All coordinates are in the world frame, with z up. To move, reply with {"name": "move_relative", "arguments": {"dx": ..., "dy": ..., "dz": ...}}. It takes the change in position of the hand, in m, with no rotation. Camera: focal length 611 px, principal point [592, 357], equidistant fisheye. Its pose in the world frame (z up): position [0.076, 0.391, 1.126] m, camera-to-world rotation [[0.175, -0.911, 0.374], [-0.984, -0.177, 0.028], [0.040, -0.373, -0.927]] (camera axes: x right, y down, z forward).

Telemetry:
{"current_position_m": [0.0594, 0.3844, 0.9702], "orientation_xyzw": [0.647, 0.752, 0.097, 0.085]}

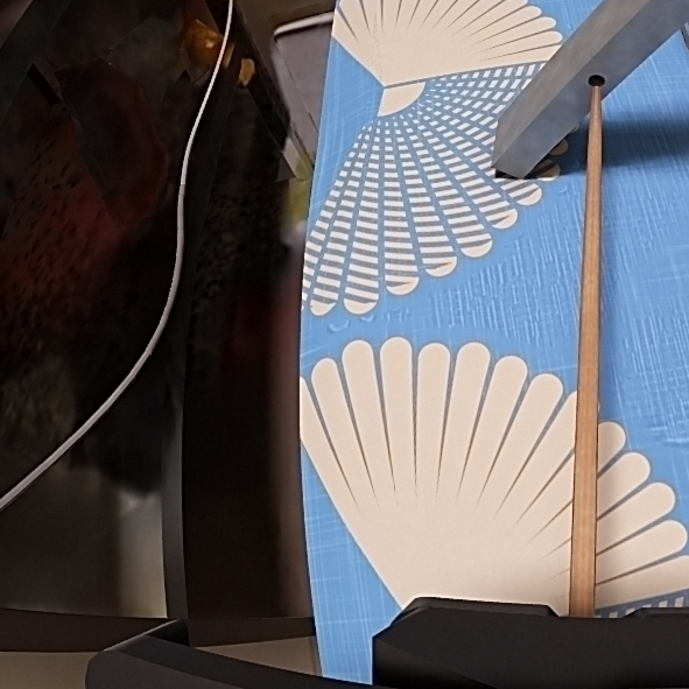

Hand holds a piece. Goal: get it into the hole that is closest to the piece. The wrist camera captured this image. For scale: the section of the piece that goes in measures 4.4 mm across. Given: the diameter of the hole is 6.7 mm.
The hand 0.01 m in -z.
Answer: {"name": "move_relative", "arguments": {"dx": 0.0000, "dy": 0.0000, "dz": -0.0100}}
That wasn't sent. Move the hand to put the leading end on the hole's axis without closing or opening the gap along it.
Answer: {"name": "move_relative", "arguments": {"dx": 0.0000, "dy": 0.0002, "dz": 0.0037}}
